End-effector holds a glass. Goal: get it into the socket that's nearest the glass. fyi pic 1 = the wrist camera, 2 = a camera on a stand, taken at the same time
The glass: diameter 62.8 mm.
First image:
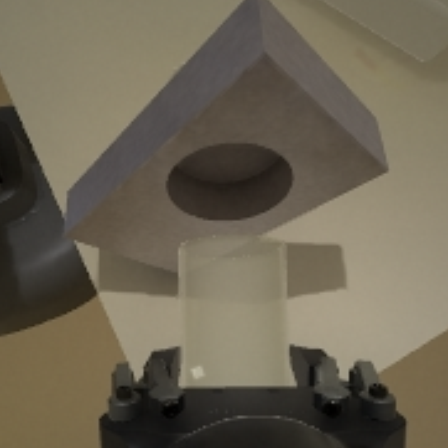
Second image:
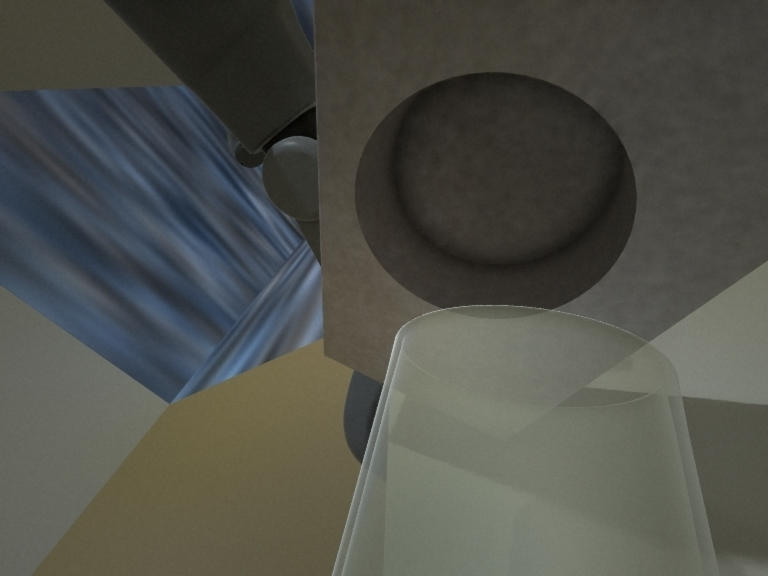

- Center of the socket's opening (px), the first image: [229, 187]
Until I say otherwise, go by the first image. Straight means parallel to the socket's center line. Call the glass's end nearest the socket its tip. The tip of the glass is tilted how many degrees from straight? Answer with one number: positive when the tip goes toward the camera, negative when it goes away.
+15°
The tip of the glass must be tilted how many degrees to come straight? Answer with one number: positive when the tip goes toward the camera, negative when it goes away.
-15°
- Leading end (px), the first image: [231, 247]
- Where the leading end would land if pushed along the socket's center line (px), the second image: [520, 317]
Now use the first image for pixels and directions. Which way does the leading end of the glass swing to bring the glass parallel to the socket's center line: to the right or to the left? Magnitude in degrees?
Left, 2°
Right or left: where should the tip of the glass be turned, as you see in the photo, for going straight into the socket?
left
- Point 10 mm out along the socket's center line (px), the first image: [230, 203]
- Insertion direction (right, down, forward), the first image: [-0.03, -0.93, 0.36]
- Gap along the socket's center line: 18.3 mm
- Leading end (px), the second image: [512, 367]
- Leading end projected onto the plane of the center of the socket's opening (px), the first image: [229, 220]
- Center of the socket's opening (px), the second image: [470, 227]
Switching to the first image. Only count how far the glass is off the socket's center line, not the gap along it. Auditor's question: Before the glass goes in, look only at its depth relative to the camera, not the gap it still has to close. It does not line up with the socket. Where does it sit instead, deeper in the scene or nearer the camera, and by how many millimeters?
Deeper in the scene, 33.2 mm
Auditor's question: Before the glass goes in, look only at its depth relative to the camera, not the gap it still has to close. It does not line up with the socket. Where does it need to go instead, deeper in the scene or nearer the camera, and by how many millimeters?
Nearer the camera, 33.2 mm
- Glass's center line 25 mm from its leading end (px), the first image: [232, 289]
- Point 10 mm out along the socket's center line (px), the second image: [461, 250]
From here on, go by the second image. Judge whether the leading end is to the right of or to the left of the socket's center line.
Right
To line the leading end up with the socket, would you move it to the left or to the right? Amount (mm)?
Left, 18.6 mm
